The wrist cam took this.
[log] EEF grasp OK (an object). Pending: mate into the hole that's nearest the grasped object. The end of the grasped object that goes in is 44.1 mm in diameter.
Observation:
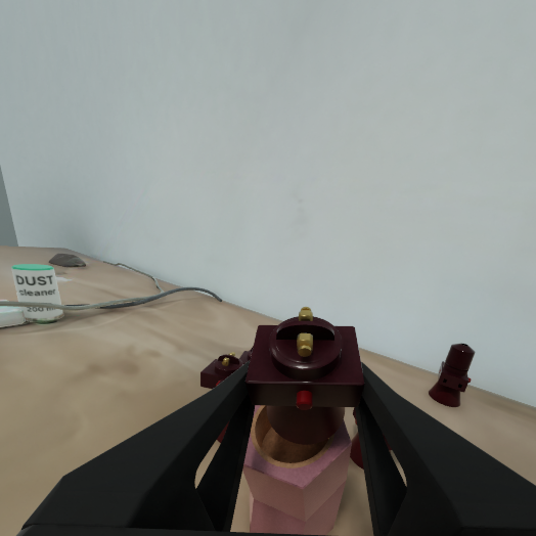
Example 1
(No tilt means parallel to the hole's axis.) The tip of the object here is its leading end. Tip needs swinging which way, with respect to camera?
Toward the camera.
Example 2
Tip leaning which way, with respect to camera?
Away from the camera.
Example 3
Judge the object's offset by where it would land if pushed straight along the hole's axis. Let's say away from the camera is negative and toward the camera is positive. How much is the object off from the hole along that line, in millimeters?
-2 mm
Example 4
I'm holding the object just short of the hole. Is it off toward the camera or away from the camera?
It's off away from the camera.
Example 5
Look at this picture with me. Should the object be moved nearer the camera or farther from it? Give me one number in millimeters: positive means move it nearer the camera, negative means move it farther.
+2 mm
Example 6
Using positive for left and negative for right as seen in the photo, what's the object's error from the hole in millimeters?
-8 mm
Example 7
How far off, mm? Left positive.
-8 mm
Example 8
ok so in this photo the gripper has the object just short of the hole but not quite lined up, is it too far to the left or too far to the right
too far to the right
